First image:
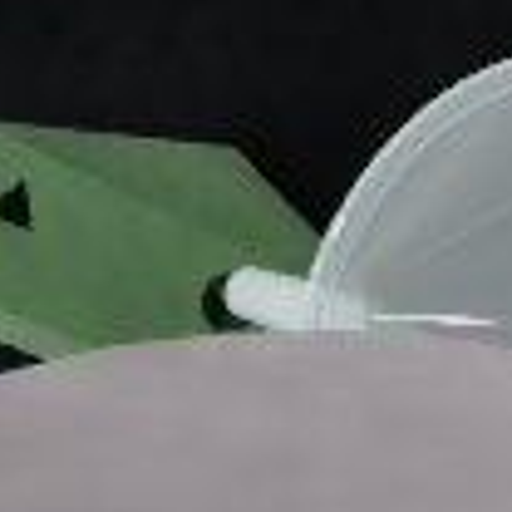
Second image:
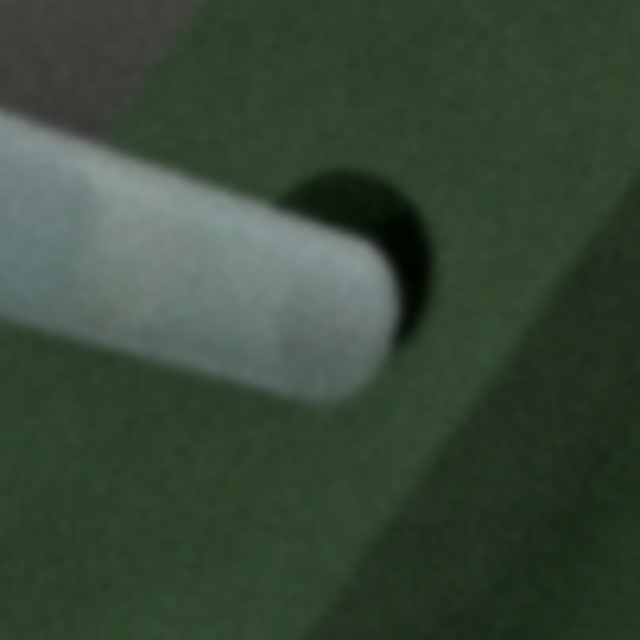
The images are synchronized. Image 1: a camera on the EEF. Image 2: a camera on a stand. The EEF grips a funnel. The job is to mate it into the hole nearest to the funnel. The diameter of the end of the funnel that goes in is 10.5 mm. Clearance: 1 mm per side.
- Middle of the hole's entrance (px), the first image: (228, 303)
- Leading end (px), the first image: (247, 292)
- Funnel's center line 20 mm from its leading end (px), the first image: (291, 305)
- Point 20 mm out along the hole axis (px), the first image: (276, 289)
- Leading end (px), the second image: (330, 319)
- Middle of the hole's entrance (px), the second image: (340, 271)
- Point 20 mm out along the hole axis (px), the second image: (185, 240)
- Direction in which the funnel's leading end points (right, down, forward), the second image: [0.66, 0.19, 0.73]
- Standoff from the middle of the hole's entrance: 3.2 mm
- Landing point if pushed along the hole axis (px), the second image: (353, 323)
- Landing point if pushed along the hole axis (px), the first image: (240, 294)

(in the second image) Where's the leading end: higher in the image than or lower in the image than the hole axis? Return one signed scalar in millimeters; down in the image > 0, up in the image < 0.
3.0

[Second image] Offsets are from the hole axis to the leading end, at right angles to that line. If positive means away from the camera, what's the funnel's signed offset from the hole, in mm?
-1.5 mm

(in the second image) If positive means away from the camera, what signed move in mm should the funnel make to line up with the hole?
+1.5 mm

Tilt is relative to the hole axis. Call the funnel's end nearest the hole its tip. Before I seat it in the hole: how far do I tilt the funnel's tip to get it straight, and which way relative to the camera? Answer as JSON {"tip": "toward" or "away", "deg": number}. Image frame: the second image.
{"tip": "away", "deg": 15}

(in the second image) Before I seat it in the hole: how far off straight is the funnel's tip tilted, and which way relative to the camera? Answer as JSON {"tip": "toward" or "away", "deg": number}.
{"tip": "toward", "deg": 15}

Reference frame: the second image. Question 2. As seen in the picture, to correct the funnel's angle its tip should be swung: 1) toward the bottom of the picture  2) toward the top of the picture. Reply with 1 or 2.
2

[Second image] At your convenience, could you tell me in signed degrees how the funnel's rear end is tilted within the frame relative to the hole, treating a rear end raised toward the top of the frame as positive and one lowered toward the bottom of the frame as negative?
+5°
